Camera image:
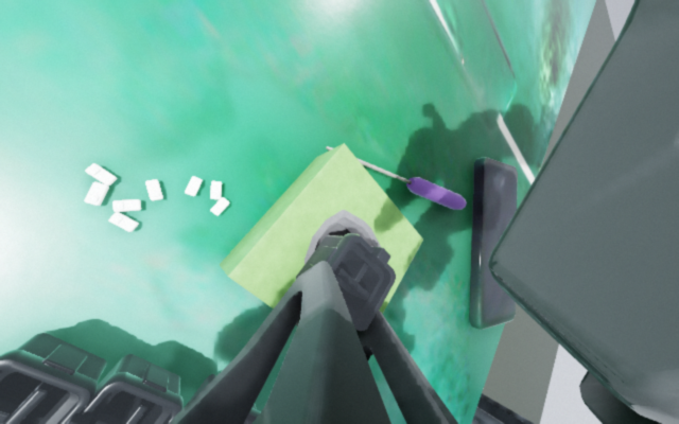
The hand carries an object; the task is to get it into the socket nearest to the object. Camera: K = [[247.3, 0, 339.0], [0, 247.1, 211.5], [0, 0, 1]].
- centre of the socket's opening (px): (347, 255)
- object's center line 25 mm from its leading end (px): (362, 283)
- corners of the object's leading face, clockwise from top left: (327, 232), (363, 267), (334, 313), (292, 279)
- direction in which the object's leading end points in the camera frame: [-0.52, 0.05, 0.85]
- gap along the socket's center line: 2.3 mm
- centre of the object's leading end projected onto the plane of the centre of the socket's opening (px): (328, 272)
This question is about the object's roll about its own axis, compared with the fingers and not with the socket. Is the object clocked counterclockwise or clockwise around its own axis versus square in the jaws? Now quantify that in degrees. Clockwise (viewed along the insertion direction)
counterclockwise, 1 degree
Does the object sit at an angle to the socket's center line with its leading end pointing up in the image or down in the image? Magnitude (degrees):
0 degrees
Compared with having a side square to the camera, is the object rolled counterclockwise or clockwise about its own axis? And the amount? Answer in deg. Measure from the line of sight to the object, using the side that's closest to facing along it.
clockwise, 20 degrees
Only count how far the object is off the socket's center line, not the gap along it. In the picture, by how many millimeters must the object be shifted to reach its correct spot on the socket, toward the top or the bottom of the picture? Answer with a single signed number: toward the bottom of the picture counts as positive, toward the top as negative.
-9.9 mm
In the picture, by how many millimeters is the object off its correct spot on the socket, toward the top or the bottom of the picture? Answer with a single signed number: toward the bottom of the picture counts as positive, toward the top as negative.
+9.9 mm
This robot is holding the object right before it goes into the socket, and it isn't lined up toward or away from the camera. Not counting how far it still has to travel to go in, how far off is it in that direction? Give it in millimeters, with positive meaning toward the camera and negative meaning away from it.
+8.2 mm
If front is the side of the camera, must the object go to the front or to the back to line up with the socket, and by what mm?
To the back, 8.2 mm.
